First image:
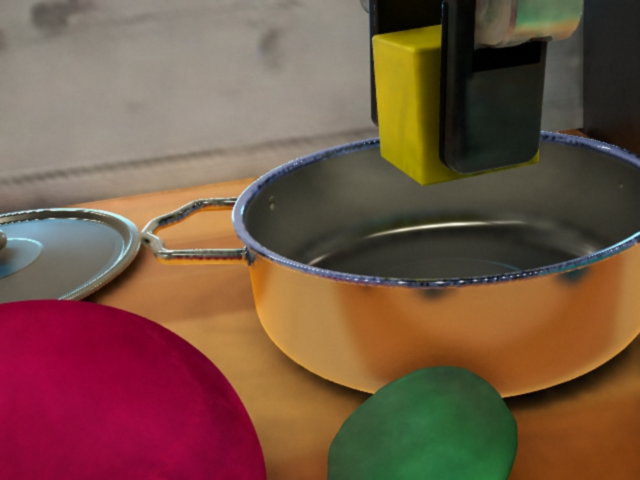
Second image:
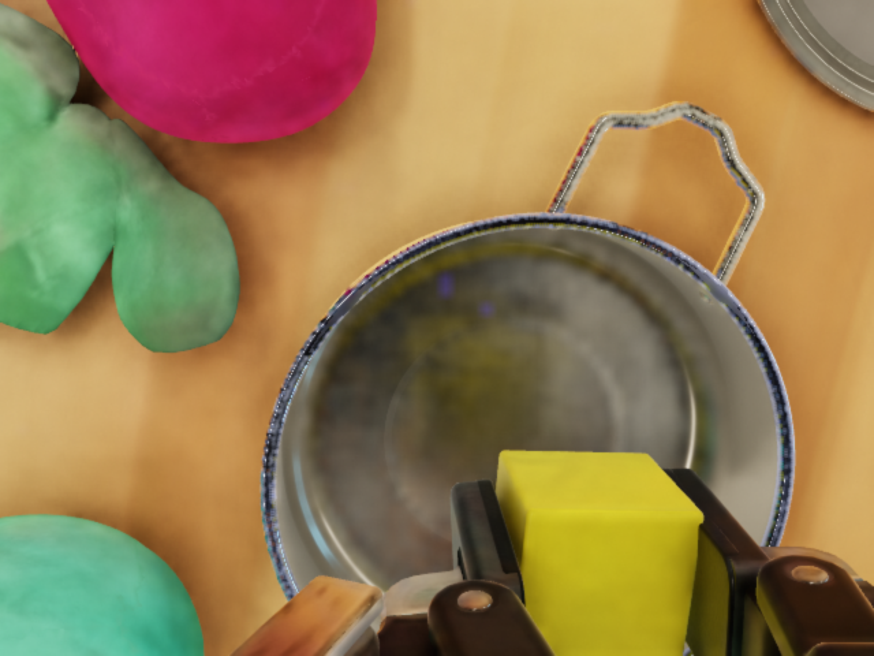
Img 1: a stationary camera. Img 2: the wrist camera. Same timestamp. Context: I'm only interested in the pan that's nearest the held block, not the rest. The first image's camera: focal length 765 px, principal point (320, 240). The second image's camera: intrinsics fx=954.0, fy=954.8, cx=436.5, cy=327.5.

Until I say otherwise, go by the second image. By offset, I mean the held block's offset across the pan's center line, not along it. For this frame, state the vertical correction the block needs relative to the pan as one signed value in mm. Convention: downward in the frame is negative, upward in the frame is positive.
+6.2 mm
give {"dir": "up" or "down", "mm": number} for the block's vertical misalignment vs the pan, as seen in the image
{"dir": "down", "mm": 6.2}
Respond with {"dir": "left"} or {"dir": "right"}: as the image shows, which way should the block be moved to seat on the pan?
{"dir": "left"}
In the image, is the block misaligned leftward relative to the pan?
No
